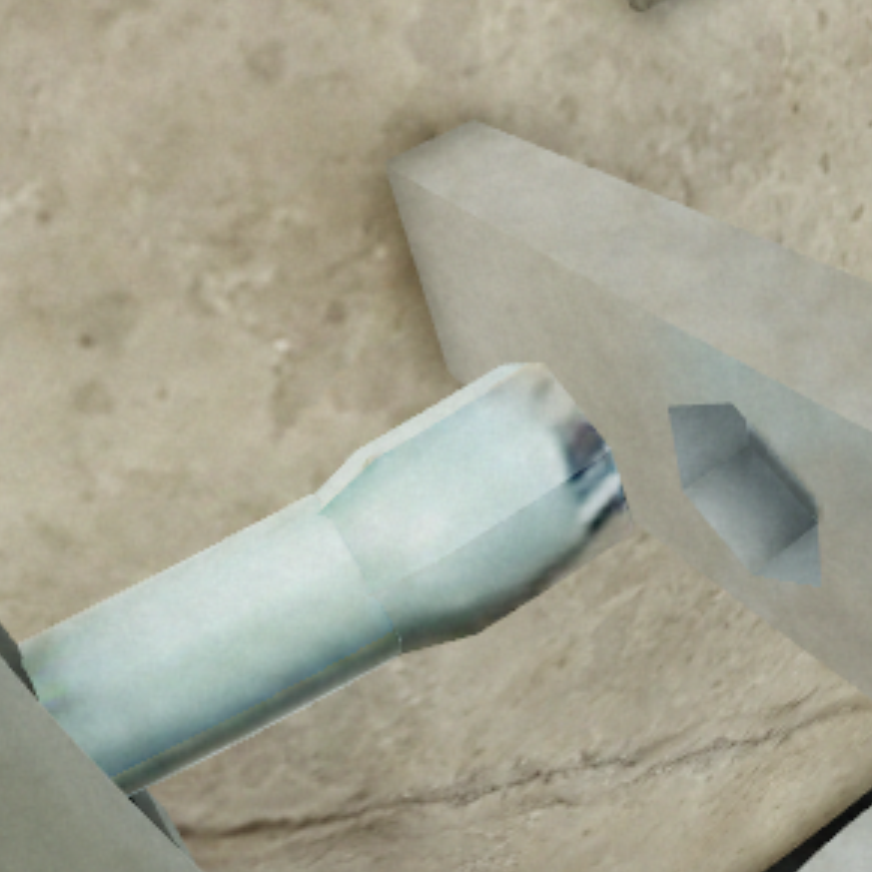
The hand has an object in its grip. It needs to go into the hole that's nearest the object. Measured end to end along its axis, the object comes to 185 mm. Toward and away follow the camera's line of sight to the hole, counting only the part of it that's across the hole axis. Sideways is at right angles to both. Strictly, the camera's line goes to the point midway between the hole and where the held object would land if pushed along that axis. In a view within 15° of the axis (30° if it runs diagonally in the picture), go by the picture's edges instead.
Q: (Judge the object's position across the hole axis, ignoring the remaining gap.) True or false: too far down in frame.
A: False
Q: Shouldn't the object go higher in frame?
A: No
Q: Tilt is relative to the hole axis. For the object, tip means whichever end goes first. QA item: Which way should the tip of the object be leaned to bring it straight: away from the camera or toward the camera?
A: The tip should be leaned 4° away from the camera.
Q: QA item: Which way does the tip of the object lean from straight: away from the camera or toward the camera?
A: The tip leans 4° toward the camera.
